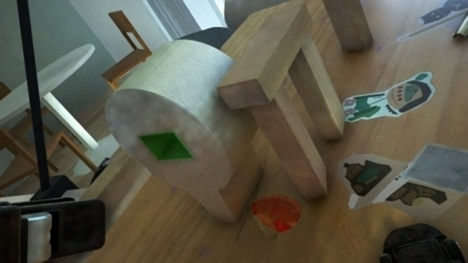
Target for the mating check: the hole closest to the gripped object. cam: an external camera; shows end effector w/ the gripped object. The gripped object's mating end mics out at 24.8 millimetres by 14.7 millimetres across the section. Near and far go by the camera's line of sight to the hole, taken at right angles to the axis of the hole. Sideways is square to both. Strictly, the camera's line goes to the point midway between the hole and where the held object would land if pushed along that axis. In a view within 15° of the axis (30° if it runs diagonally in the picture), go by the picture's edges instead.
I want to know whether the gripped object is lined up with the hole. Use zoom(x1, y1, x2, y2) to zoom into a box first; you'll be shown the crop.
zoom(50, 63, 250, 263)
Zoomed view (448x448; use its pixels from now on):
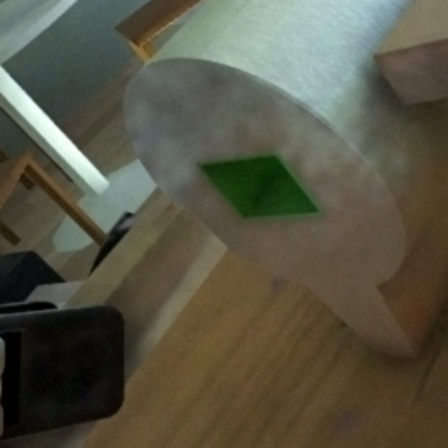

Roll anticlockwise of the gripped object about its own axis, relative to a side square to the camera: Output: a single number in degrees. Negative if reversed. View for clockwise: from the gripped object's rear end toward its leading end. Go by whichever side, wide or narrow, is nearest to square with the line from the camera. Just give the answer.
-17.2

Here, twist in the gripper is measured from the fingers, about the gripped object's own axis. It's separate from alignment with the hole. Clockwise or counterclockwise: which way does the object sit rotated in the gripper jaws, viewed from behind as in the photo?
Counterclockwise

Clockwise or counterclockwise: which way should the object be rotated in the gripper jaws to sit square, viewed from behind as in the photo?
Clockwise

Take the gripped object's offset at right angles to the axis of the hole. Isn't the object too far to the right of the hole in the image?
No

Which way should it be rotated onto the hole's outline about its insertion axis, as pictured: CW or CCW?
CW

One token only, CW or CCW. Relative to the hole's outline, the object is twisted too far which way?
CCW
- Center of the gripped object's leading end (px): [182, 233]
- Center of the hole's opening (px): [258, 188]
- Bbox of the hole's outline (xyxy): [200, 155, 319, 217]
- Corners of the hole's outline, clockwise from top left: [200, 165], [275, 155], [319, 212], [244, 217]
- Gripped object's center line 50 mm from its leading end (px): [35, 416]
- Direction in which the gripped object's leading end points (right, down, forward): [0.42, -0.68, 0.60]
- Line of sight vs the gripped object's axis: 66.3 degrees
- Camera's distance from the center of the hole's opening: 20.9 cm
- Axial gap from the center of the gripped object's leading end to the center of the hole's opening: 20.2 mm
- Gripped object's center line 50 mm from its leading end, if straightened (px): [36, 416]
